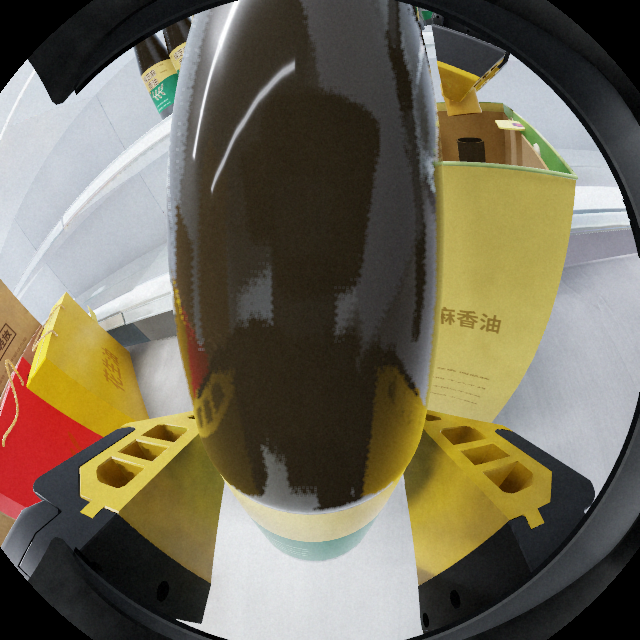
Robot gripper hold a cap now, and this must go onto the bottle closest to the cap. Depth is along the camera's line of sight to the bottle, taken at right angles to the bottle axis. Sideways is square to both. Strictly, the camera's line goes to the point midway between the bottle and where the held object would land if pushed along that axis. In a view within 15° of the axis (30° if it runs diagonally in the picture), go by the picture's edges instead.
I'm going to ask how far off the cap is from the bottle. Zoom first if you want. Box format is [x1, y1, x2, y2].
[420, 70, 520, 170]
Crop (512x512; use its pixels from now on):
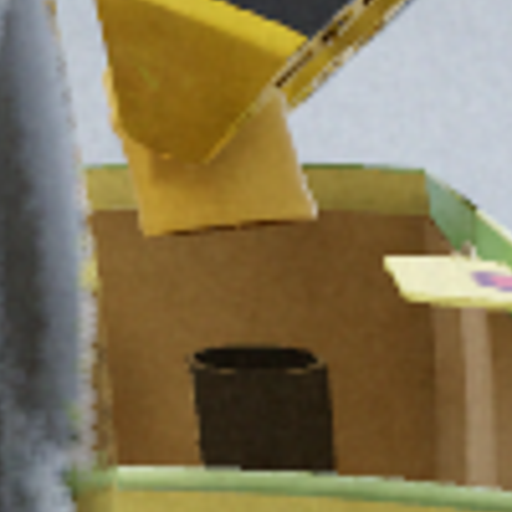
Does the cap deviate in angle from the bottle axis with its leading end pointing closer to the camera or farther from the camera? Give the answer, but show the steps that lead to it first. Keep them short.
If it were straight, the cap would be seen about 83° from end-on
It's seen about 92° from end-on
Its upper end leans 92 - 83 = 9° farther from the camera, so its leading end points closer to the camera
Final answer: closer
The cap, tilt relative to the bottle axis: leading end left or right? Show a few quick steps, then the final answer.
Leading end at [231, 227]
10 mm back along its center line: [217, 177]
If it were straight, that would be at [222, 176]
The difference has a component of 5.7 px left
At about 5.31 px/mm, that's 5.7 / 5.31 = 1.1 mm
Its upper end leans asin(1.1 / 10) = 6° that way, so its leading end points right
Final answer: right
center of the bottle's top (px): [255, 358]
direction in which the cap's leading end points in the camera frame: [0.33, 0.78, 0.53]
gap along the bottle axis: 25.3 mm
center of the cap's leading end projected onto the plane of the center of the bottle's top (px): [248, 352]
